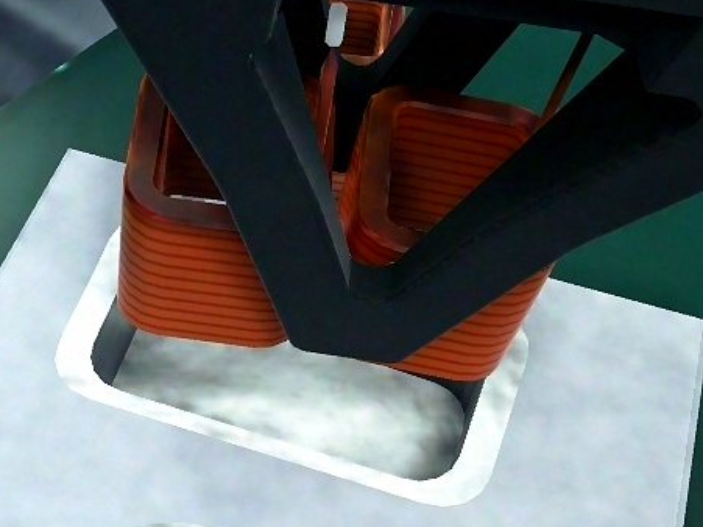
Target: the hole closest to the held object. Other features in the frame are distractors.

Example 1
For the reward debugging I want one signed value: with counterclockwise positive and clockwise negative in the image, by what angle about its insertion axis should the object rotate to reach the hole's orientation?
-13°
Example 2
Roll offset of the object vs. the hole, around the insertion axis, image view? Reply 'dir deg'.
ccw 13
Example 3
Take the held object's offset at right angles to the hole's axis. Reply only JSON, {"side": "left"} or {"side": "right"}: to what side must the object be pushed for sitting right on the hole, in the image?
{"side": "left"}
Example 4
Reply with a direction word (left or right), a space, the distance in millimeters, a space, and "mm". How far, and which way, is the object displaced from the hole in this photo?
right 1 mm
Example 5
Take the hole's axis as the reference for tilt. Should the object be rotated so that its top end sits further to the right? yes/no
no
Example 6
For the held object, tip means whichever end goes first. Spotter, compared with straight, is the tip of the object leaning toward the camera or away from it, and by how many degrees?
Toward the camera, 2°
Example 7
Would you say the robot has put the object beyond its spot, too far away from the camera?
Yes
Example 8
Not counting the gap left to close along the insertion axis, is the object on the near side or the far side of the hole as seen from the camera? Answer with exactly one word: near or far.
far
